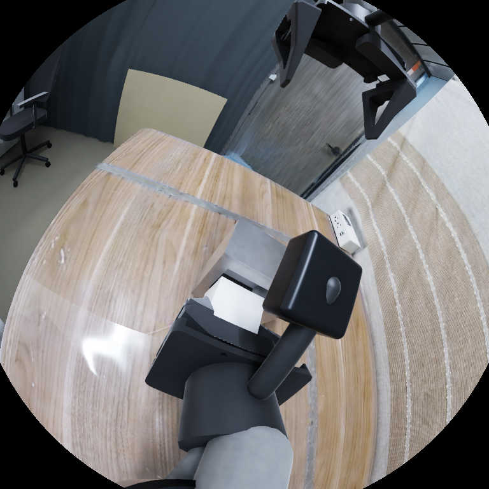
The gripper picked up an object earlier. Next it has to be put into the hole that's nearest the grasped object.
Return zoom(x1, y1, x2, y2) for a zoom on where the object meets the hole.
zoom(180, 230, 320, 370)
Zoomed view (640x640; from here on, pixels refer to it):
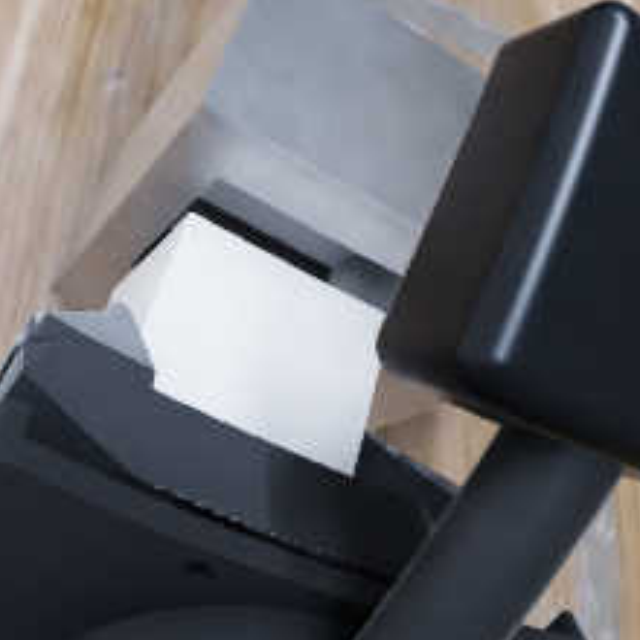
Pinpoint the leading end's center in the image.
[243, 302]
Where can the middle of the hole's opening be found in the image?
[269, 279]
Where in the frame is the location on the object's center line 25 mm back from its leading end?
[212, 392]
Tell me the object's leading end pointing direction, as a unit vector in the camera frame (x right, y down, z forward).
[0.26, -0.69, 0.68]
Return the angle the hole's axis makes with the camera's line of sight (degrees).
61 deg
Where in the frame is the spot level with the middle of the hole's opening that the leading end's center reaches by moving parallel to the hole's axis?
[248, 288]
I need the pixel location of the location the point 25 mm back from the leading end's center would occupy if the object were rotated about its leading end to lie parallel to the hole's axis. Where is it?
[213, 392]
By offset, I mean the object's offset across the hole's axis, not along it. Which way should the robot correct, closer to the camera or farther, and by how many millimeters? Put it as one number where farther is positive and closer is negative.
-8 mm
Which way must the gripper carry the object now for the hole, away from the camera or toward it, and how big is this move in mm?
Toward the camera, 8 mm.
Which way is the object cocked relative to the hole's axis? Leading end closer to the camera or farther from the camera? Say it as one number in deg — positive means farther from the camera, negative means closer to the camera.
0
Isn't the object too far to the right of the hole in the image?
No
